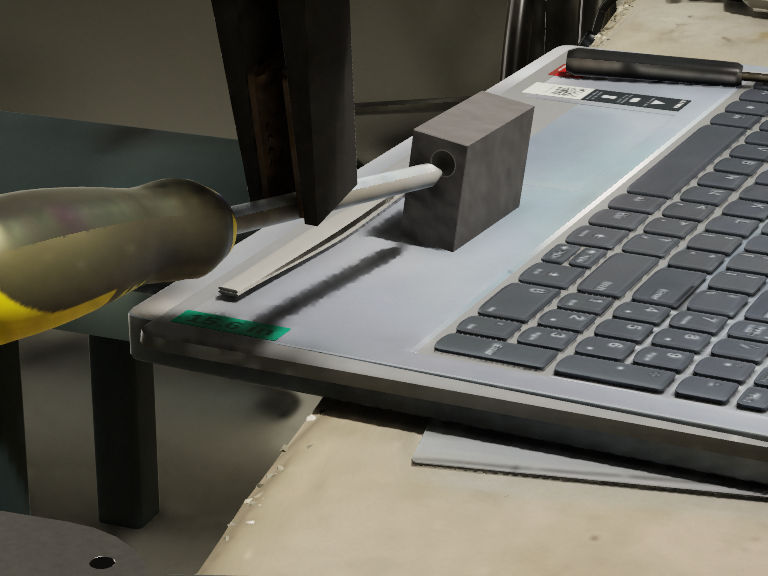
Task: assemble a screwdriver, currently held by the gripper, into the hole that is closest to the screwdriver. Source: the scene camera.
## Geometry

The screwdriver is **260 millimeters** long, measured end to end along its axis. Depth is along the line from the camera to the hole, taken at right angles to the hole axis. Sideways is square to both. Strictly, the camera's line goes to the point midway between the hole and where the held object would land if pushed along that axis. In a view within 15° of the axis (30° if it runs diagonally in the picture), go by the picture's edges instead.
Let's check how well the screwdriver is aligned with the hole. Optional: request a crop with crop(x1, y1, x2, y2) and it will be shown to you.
crop(390, 130, 490, 230)
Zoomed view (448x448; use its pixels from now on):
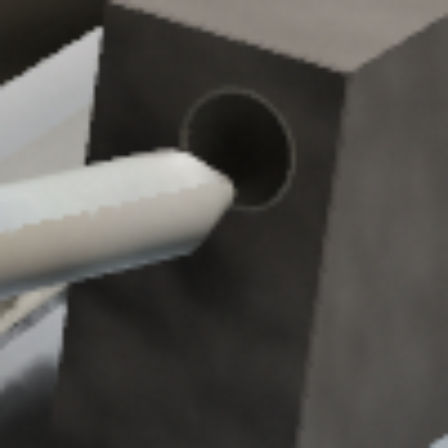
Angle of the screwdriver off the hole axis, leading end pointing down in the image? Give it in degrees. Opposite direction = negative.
8
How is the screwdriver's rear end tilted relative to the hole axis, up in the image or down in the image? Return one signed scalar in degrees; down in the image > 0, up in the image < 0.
-8
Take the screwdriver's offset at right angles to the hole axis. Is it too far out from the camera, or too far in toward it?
Too far out from the camera, 1.7 mm.
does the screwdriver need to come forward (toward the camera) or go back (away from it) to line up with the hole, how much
forward, 1.7 mm
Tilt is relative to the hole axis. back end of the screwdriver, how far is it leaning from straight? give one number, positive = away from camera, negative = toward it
-7°
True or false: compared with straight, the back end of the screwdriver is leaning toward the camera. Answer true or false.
true
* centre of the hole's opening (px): (237, 151)
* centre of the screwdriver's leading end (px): (222, 191)
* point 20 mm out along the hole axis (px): (110, 227)
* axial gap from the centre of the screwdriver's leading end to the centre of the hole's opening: 2.0 mm
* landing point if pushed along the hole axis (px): (234, 183)
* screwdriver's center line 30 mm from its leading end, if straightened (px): (29, 308)
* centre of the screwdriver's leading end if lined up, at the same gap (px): (224, 158)
